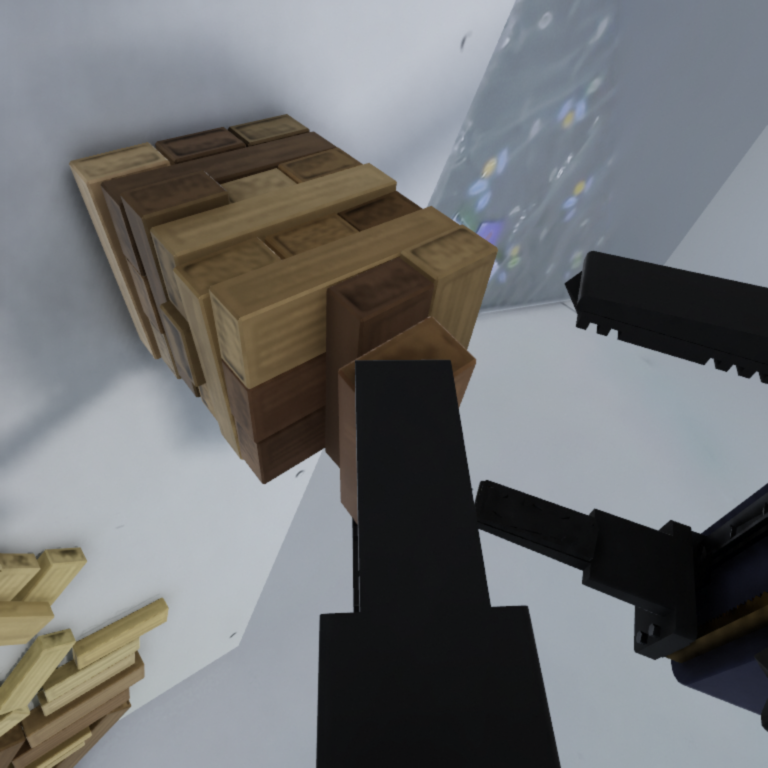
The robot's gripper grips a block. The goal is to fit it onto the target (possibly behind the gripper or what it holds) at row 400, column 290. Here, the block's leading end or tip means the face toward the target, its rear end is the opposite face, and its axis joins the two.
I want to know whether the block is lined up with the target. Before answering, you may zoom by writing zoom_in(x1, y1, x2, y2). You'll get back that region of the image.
zoom_in(160, 220, 490, 550)
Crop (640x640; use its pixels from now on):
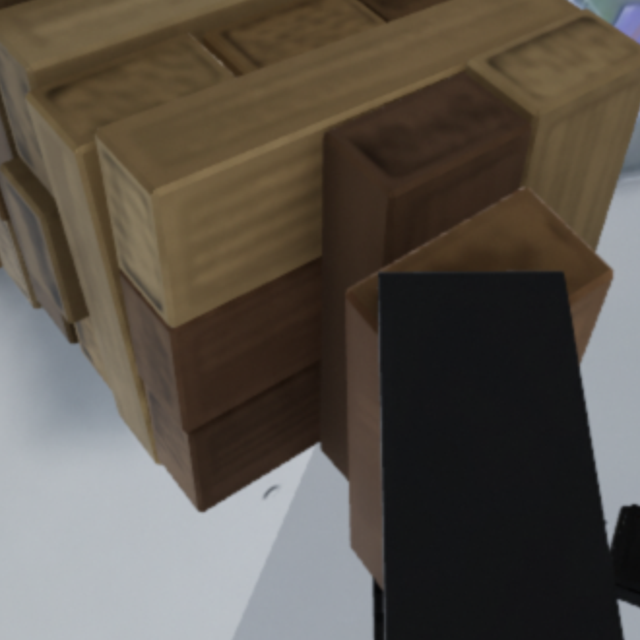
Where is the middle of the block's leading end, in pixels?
(419, 398)
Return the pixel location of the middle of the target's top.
(253, 349)
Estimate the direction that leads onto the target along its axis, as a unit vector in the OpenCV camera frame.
[-0.64, -0.62, 0.45]
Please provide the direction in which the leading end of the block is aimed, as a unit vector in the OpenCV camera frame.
[-0.61, -0.69, 0.39]
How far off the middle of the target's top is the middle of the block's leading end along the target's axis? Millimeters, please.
23.0 mm
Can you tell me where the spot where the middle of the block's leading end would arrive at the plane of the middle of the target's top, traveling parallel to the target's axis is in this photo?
(308, 284)
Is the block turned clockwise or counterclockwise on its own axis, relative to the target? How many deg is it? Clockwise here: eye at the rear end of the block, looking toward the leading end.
Counterclockwise, 7 degrees
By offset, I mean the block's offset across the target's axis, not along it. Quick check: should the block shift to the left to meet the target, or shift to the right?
It should shift to the left.
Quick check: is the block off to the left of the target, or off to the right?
It's off to the right.
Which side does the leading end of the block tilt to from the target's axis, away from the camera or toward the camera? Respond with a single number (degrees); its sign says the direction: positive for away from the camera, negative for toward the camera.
-4
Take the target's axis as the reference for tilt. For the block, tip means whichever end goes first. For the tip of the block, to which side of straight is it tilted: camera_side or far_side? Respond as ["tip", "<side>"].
["tip", "camera_side"]
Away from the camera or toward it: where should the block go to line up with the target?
Away from it
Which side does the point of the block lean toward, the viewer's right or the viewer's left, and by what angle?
The viewer's right, 4°
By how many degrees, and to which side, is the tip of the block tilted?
4° to the right
